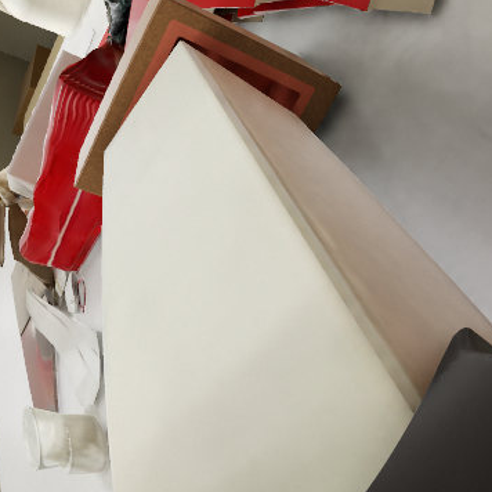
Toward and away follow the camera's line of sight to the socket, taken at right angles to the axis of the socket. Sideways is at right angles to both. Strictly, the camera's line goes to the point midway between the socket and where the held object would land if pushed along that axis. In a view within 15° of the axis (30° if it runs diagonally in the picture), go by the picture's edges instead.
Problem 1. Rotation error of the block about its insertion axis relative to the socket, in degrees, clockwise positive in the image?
+8

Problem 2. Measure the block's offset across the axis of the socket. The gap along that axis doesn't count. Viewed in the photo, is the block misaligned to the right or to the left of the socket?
Left

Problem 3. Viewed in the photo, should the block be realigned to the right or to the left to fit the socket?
Right

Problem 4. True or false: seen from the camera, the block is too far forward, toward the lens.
True
